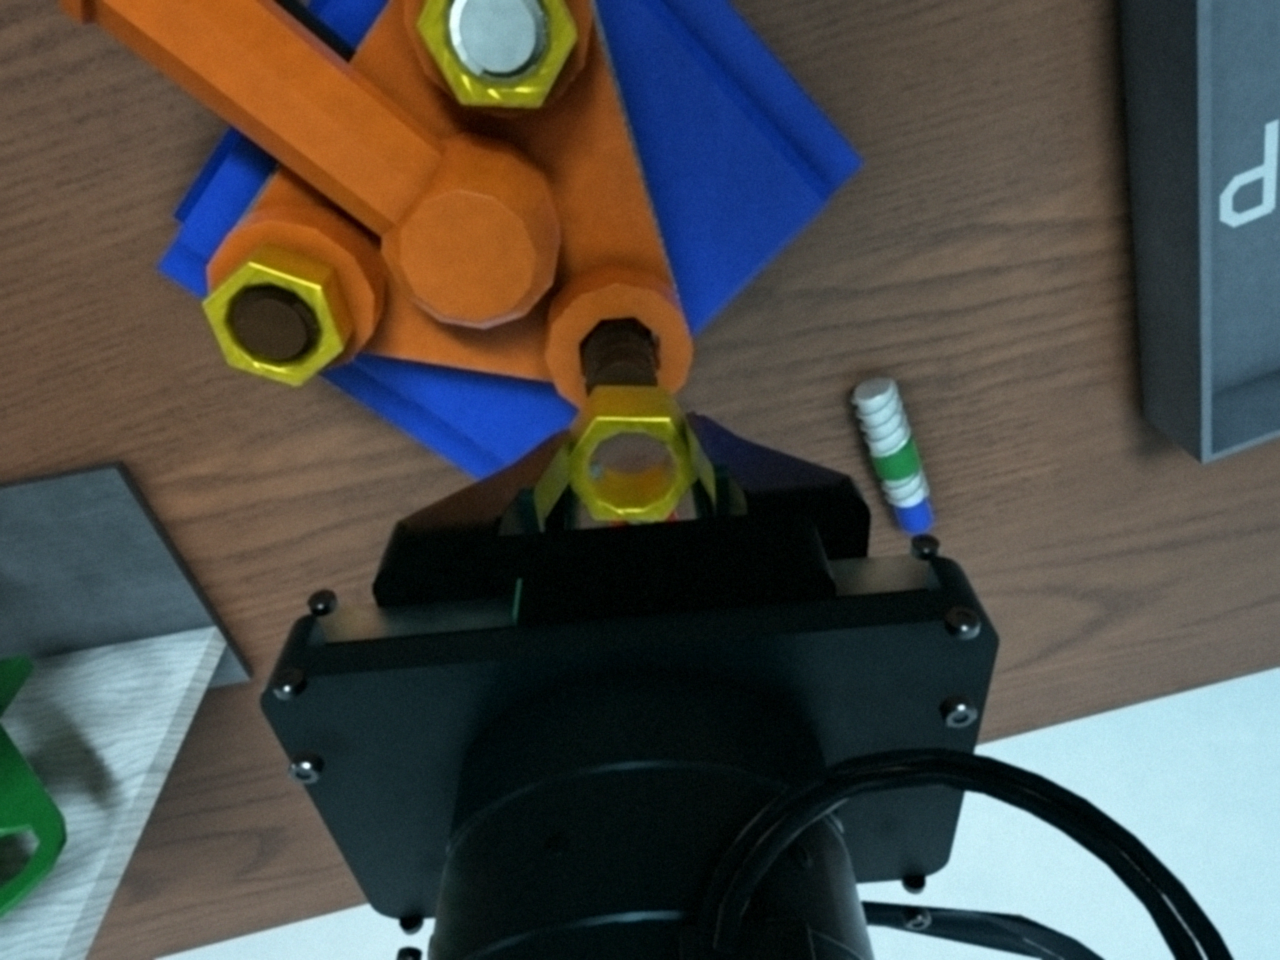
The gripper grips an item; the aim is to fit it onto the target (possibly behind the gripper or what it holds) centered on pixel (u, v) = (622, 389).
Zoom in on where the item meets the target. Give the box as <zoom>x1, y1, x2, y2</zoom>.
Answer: <zoom>540, 320, 720, 500</zoom>
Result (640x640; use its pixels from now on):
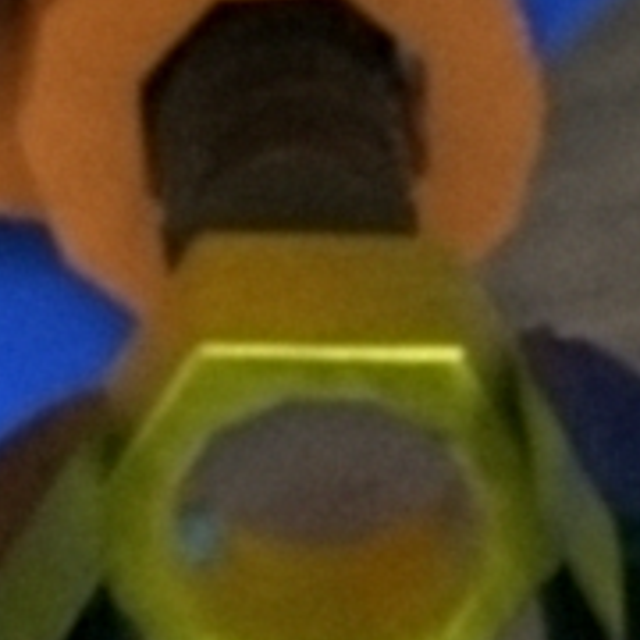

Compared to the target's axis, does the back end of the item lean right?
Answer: no

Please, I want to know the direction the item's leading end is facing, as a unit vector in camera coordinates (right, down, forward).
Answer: [-0.03, -0.56, 0.83]

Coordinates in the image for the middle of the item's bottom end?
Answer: (319, 417)

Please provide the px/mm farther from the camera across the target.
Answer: 11.6

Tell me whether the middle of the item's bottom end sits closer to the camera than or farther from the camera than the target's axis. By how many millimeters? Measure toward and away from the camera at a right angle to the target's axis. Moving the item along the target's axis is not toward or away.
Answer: farther, 3 mm

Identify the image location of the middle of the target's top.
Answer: (294, 246)

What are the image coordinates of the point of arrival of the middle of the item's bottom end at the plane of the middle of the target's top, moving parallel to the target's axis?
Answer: (297, 283)

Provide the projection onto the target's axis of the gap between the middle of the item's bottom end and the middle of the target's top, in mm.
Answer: 20 mm

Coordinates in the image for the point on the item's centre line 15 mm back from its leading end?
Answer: (324, 532)

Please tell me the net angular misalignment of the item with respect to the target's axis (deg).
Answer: 4 degrees
